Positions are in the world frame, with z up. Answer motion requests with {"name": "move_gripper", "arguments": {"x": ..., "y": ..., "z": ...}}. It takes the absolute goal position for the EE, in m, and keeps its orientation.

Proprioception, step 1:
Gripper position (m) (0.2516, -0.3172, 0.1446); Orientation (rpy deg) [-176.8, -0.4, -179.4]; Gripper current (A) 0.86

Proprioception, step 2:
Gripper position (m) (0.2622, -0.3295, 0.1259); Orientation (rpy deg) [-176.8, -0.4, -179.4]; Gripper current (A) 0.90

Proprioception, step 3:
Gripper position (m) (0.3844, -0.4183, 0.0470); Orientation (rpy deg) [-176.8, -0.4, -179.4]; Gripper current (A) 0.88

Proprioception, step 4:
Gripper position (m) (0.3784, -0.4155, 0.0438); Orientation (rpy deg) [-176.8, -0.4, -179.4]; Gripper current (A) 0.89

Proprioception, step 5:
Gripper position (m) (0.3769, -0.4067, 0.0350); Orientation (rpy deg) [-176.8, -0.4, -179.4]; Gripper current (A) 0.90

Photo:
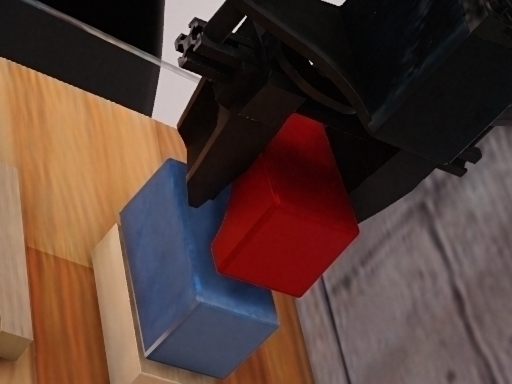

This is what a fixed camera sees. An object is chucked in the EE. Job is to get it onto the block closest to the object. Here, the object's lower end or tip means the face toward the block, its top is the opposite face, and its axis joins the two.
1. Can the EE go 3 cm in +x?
{"name": "move_gripper", "arguments": {"x": 0.4069, "y": -0.4067, "z": 0.0350}}
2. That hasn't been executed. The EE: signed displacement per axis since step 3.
(-0.0075, 0.0116, -0.0120)
